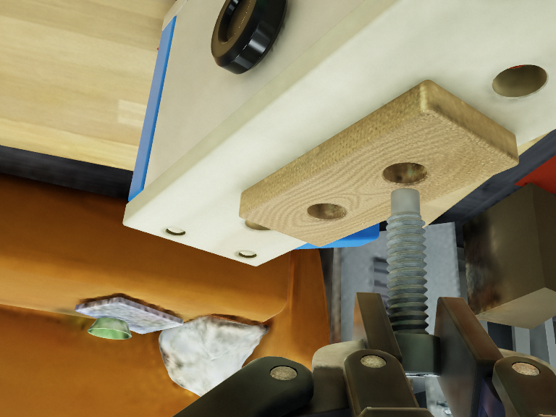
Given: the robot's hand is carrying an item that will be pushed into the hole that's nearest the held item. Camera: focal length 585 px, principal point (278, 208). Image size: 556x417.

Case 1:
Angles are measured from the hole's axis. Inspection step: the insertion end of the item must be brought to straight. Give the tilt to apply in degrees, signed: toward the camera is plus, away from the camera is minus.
-8°

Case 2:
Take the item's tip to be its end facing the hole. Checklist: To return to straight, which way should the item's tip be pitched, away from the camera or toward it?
The tip should be pitched 8° away from the camera.

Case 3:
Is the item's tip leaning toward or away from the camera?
It's leaning toward the camera.

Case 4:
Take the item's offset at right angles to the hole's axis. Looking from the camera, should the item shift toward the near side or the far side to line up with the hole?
Far side

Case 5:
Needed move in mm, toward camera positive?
-1.8 mm
